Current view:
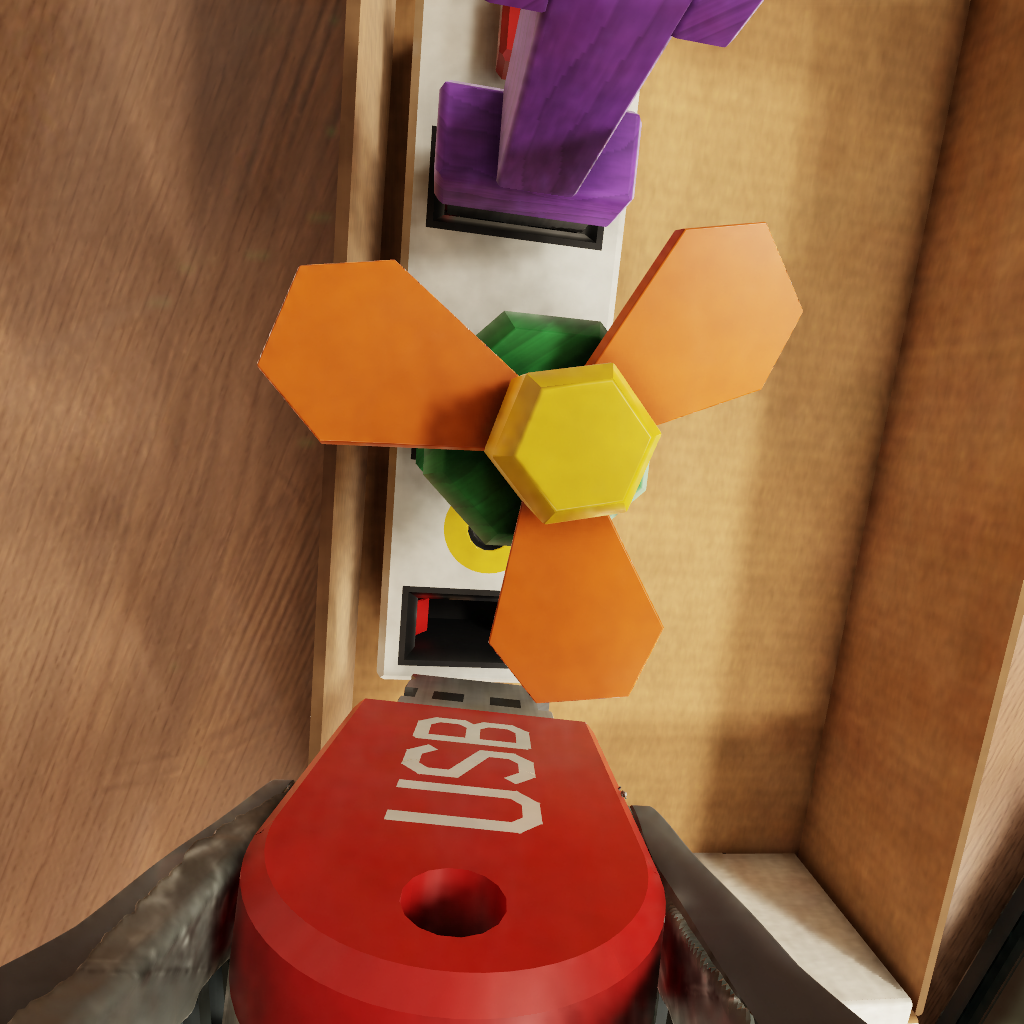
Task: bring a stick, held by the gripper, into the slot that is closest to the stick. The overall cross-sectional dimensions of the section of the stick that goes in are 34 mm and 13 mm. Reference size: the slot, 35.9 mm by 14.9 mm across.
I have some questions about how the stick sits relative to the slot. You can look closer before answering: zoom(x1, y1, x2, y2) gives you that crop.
zoom(150, 404, 770, 1024)
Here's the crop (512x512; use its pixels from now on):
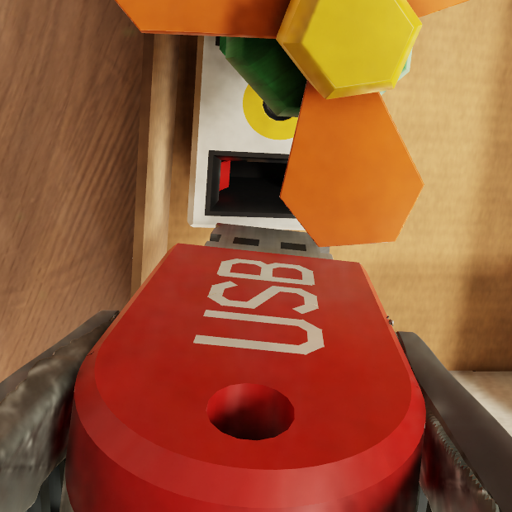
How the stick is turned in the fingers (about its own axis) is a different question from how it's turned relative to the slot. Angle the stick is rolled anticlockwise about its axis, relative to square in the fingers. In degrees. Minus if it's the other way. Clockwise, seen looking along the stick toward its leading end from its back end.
-2
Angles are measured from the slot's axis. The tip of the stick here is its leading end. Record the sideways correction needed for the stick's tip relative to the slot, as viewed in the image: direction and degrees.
Left, 4°
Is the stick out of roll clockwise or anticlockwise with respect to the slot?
clockwise
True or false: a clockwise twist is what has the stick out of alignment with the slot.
True
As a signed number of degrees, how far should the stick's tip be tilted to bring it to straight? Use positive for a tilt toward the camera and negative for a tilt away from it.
+12°
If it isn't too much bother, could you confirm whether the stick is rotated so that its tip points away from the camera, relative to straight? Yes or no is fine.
Yes
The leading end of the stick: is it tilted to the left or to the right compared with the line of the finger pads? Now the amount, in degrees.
0°
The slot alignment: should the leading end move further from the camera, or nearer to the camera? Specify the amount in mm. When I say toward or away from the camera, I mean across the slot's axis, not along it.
15.9 mm nearer
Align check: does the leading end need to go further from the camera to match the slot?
no
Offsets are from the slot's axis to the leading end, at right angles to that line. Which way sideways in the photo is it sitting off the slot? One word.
left
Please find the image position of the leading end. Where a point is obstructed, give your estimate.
(269, 247)
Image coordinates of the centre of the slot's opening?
(273, 186)
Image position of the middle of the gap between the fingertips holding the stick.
(258, 353)
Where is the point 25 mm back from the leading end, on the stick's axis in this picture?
(266, 276)
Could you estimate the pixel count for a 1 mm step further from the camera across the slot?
2.9
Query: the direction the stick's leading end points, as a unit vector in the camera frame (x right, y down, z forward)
[-0.03, 0.02, 1.00]
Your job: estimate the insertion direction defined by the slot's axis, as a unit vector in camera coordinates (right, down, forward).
[-0.13, -0.17, 0.98]
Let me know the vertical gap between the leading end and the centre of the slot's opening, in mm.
9.6
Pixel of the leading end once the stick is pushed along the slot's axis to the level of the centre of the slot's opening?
(267, 233)
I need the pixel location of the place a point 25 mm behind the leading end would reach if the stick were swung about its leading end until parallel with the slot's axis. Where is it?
(276, 294)
